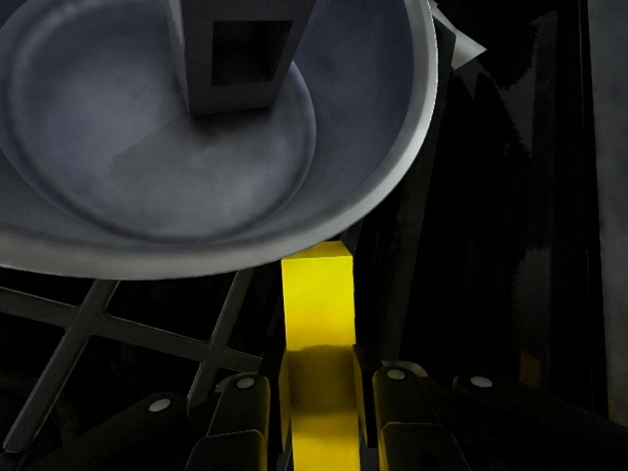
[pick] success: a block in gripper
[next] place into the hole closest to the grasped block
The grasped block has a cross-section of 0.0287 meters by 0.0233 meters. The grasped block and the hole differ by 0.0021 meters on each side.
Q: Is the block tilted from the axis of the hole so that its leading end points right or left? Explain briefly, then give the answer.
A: Leading end at (315, 248)
50 mm back along its center line: (321, 373)
If it were straight, that would be at (360, 378)
The difference has a component of 36.7 px left
At about 2.64 px/mm, that's 36.7 / 2.64 = 13.9 mm
Its tail end leans asin(13.9 / 50) = 16° that way, so its leading end points right
Answer: right
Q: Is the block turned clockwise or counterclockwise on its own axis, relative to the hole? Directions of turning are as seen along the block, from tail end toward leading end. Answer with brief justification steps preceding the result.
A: Across its leading end, its midline runs from (284, 250) to (346, 247)
Matched to the hole, that would run from (285, 252) to (342, 245)
So it's rolled about 22° counterclockwise
Answer: counterclockwise
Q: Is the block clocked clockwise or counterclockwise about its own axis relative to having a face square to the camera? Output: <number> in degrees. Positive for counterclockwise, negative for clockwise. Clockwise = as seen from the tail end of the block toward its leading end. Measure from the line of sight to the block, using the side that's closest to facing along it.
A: -2
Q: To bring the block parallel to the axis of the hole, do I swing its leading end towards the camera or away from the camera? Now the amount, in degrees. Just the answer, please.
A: away, 10°
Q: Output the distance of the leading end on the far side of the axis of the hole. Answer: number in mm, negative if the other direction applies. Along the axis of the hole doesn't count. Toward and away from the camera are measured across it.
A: 3.0
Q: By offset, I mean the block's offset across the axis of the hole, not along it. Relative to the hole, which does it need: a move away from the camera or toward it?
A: toward
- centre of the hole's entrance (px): (248, 56)
